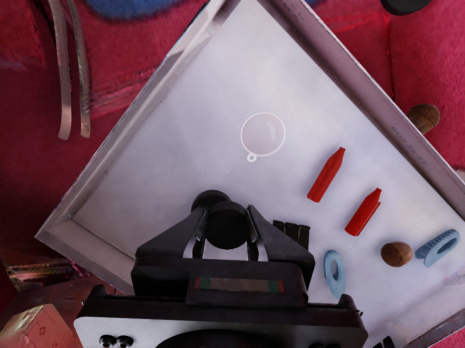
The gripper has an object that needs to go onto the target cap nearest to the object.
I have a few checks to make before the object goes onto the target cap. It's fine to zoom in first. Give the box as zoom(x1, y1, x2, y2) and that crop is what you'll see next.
zoom(160, 160, 290, 290)
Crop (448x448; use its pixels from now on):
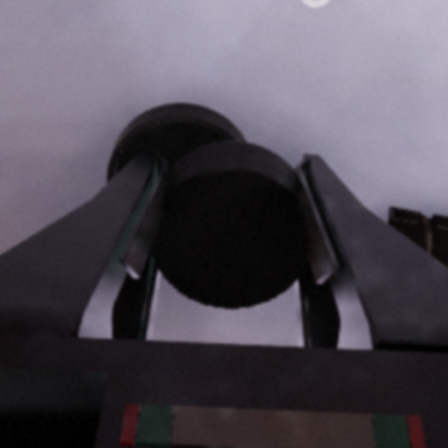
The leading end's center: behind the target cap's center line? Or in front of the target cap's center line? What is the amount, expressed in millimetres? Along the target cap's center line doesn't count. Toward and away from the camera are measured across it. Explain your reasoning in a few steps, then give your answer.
Leading end at (232, 208), target cap at (179, 183)
Gap along the axis ≈ 6.5 mm
Pushed straight on, it lands at (232, 193)
Its miss has a component of 6.0 px away from the viewer
Scale that way ≈ 4.16 px/mm
Offset = 6.0 / 4.16 = 1.4 mm
Final answer: Behind, 1.4 mm
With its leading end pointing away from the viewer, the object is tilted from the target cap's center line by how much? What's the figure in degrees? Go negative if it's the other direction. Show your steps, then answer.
Leading end at (232, 208)
10 mm back along its center line: (231, 234)
If it were straight, that would be at (231, 234)
The difference has a component of 0.0 px toward the viewer
At about 4.44 px/mm, that's 0.0 / 4.44 = 0.0 mm
Its back end leans asin(0.0 / 10) = 0° that way
Final answer: 0
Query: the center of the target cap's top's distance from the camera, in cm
19.0 cm
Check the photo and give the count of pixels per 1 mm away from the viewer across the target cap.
4.2
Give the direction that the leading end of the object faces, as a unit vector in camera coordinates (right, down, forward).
[0.00, -0.33, 0.94]
